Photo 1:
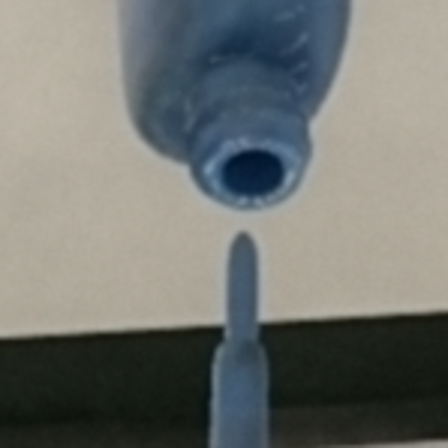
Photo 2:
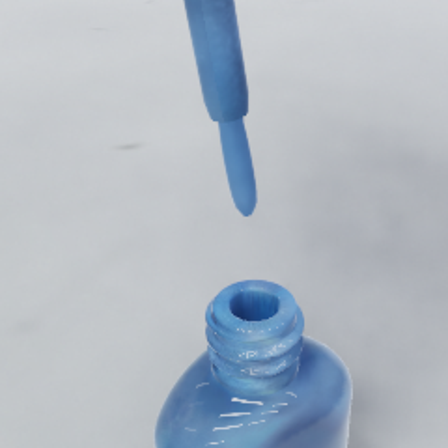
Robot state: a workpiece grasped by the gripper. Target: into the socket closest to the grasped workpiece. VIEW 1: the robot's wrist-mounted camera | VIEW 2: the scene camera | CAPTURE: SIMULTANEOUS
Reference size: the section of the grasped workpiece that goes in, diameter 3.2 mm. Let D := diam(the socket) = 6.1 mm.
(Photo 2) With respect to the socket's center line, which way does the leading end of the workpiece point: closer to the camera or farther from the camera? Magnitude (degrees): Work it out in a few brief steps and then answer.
If it were straight, the workpiece would be seen about 58° from end-on
It's seen about 54° from end-on
Its rear end leans 58 - 54 = 4° closer to the camera, so its leading end points farther from the camera
Answer: farther, 4 degrees
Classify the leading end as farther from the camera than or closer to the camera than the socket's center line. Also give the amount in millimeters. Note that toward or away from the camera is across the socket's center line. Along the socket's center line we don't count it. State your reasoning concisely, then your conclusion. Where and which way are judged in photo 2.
Photo 2: leading end at x=247, y=212, socket at x=254, y=303
Photo 1: leading end at x=243, y=235, socket at x=253, y=173
Let g be the gap along the axis, d the offset away from photo 2's camera, and s the offset to the right in photo 2
s ≈ -0.7 mm
In photo 2 it looks 10.8 mm out along the axis: 0.77 g + 0.64 d = 10.8
In photo 1 it looks 5.6 mm out along the axis: 0.68 g - 0.7 d - 0.23 s = 5.6
Solving: g = 11.3 mm, d = 3.2 mm
Answer: farther, 3.2 mm
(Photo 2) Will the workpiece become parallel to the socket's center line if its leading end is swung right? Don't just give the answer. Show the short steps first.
Leading end at x=247, y=212
20 mm back along its center line: x=219, y=58
If it were straight, that would be at x=248, y=51
The difference has a component of 28.4 px left
At about 9.85 px/mm, that's 28.4 / 9.85 = 2.9 mm
Its rear end leans asin(2.9 / 20) = 8° that way, so its leading end points right
Answer: no
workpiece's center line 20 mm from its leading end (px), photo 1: x=239, y=412
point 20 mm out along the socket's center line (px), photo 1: x=272, y=319
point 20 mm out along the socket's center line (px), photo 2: x=254, y=160
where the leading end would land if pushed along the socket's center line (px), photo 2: x=248, y=288
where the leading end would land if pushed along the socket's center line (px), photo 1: x=233, y=155
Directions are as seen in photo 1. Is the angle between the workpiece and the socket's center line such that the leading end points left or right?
right
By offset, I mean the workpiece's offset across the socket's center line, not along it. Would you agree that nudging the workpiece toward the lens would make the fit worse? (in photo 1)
Yes
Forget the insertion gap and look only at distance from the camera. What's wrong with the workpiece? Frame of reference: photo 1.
Too close to the camera.
